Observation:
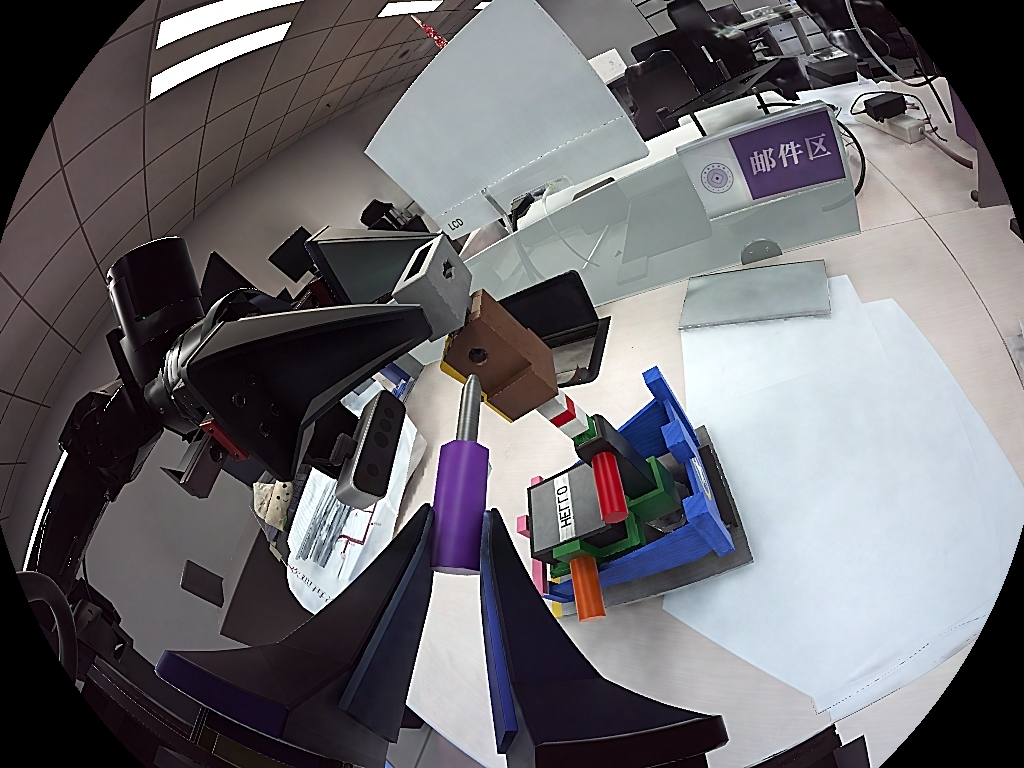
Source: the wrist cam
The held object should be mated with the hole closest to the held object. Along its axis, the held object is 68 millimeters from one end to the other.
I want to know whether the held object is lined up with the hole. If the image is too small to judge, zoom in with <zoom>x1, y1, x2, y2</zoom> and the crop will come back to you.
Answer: <zoom>390, 280, 530, 420</zoom>
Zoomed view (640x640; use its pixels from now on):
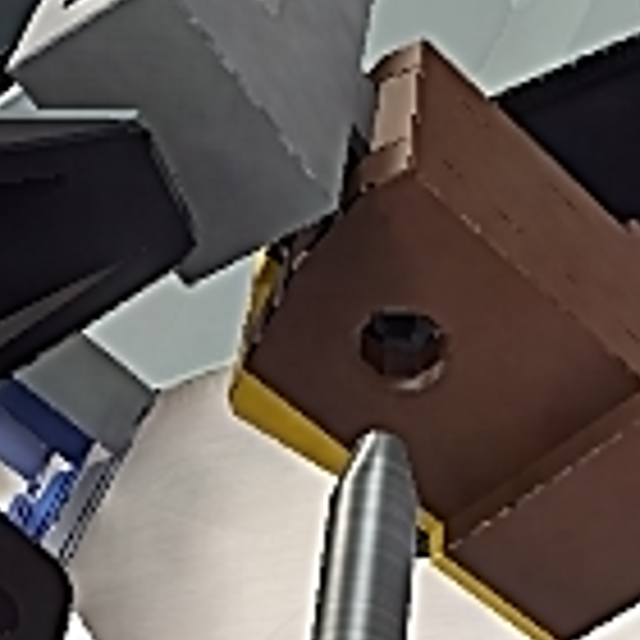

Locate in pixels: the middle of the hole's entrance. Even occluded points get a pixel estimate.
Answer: [399, 349]

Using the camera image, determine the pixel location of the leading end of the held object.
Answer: [381, 444]

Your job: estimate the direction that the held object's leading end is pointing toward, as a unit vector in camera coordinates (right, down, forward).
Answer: [0.02, -0.79, 0.61]

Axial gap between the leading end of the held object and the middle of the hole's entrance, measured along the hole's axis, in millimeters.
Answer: 18 mm

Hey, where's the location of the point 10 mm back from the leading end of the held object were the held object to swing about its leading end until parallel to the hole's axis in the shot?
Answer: [373, 532]

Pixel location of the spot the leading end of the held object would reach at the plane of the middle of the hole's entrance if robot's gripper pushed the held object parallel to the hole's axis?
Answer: [394, 308]

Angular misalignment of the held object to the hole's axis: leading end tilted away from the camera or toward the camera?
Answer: toward

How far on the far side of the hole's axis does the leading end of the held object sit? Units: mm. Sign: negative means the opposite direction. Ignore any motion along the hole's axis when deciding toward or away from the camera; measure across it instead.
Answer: -5

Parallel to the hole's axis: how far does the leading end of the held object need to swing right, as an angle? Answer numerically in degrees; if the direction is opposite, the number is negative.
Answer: -1

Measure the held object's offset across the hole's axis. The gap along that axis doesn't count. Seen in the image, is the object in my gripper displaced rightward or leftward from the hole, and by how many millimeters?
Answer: Leftward, 1 mm

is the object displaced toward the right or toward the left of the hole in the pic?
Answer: toward the left
